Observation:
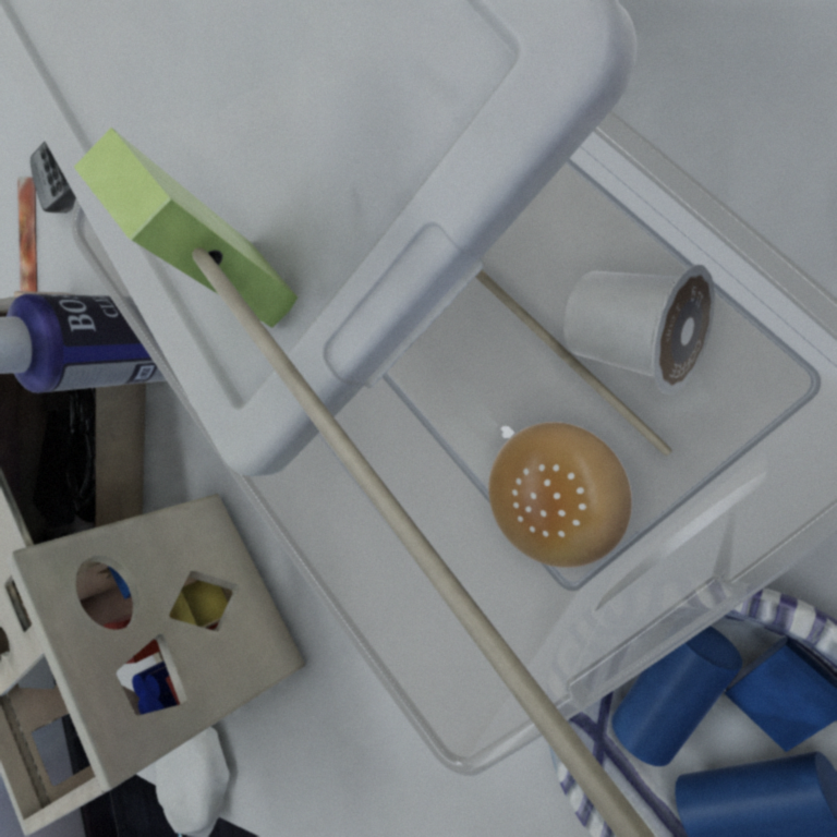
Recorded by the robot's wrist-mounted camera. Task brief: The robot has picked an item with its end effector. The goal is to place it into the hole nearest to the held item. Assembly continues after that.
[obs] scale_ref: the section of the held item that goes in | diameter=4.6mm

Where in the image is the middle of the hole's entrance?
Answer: (211, 260)
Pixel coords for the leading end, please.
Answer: (197, 252)
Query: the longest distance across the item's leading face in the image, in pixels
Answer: 15 px
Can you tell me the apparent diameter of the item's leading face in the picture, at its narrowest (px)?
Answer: 11 px
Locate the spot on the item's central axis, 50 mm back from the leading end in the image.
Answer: (289, 375)
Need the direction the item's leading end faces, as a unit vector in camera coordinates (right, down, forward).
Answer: [-0.59, -0.72, 0.36]
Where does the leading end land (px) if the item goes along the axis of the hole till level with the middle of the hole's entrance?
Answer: (195, 248)
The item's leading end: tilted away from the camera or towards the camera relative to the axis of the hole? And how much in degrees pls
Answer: Away, 2°
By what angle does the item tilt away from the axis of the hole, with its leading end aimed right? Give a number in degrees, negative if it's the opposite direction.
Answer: +2
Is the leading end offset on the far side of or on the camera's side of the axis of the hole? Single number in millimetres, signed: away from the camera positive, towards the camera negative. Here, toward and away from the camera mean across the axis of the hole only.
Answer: -7.7
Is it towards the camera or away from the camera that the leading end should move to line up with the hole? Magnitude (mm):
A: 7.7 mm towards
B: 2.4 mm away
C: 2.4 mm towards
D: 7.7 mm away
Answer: D
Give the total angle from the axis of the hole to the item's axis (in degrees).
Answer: 3°
